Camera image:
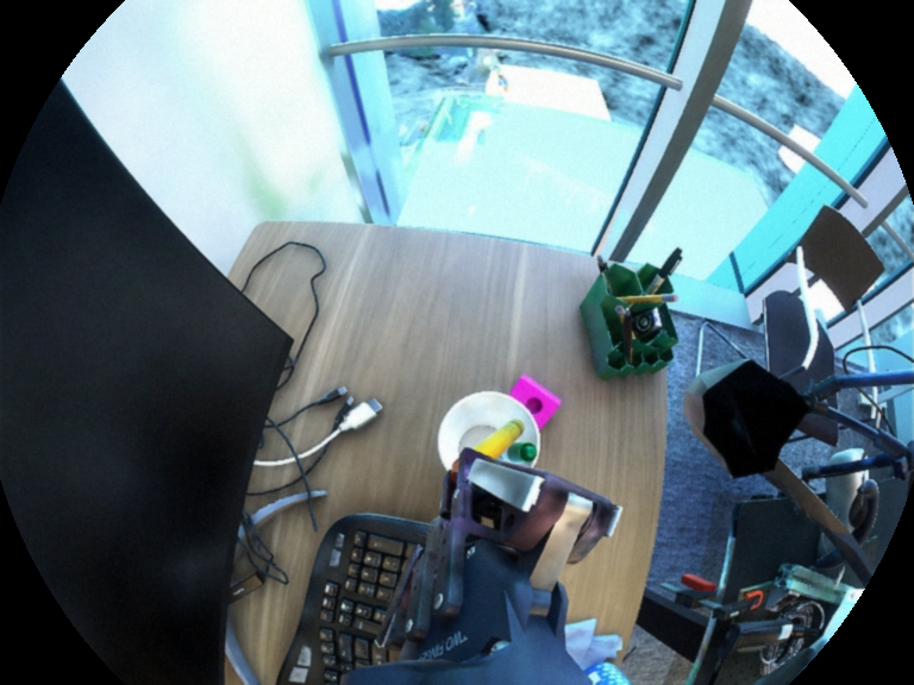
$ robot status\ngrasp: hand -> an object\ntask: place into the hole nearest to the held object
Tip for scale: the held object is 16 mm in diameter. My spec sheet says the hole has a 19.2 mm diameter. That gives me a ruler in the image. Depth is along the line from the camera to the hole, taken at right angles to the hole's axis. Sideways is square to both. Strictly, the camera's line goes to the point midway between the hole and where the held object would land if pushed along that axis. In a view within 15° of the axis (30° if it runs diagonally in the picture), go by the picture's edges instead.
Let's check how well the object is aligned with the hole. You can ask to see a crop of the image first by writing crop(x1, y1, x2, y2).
crop(450, 380, 570, 500)
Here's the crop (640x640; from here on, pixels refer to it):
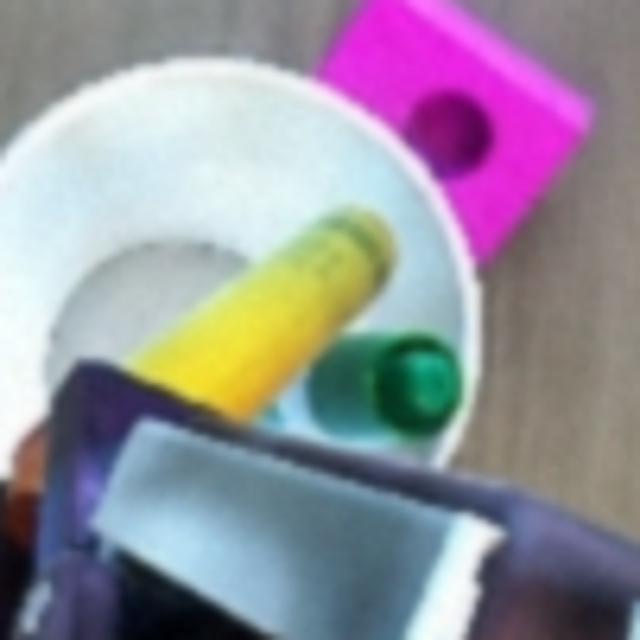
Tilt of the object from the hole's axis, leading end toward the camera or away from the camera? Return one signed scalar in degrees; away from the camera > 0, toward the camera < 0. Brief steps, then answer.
If it were straight, the object would be seen about 22° from end-on
It's seen about 22° from end-on
Its back end leans 22 - 22 = 0°
Answer: 0
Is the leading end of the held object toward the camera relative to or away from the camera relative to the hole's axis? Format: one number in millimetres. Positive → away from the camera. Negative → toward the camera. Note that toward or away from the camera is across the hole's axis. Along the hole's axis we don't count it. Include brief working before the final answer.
Leading end at [350, 254], hole at [447, 135]
Gap along the axis ≈ 91.2 mm
Pushed straight in, it lands at [439, 114]
Its miss has a component of 14.0 px toward the camera
Scale that way ≈ 4.64 px/mm
Offset = 14.0 / 4.64 = 3.0 mm
Answer: -3.0
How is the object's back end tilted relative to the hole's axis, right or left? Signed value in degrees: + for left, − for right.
6
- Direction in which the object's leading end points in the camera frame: [0.44, 0.00, 0.90]
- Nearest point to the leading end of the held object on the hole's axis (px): [360, 281]
